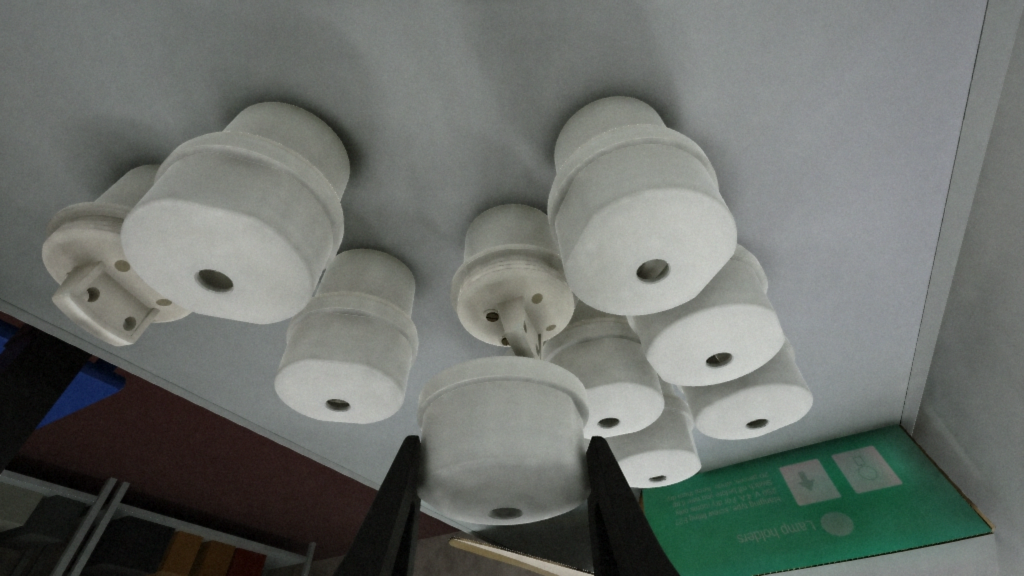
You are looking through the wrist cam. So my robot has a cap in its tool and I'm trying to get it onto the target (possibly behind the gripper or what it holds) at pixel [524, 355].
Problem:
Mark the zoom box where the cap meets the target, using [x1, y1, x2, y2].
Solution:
[380, 276, 680, 576]
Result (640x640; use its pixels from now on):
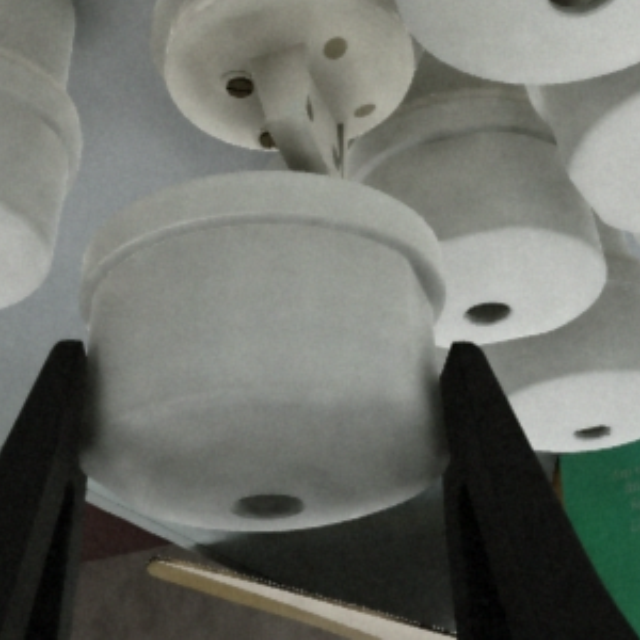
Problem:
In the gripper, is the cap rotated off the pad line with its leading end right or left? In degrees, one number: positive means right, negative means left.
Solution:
-1.3
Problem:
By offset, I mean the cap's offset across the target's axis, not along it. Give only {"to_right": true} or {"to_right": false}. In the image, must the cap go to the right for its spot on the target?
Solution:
{"to_right": true}
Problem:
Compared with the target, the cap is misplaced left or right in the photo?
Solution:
Left
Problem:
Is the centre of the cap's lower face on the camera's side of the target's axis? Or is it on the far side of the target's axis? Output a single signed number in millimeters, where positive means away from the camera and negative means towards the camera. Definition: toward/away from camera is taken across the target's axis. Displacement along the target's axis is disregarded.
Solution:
-1.1
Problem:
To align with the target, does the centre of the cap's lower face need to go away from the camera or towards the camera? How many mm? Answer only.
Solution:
Away, 1.1 mm
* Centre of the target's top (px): (308, 169)
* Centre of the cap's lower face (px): (262, 272)
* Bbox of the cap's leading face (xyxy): [83, 169, 440, 351]
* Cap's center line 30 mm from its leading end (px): (267, 496)
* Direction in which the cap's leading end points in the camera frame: [-0.03, -0.72, 0.69]
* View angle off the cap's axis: 60.7 degrees
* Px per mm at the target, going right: 6.4
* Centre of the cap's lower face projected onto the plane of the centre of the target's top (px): (261, 167)
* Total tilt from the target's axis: 0.6 degrees
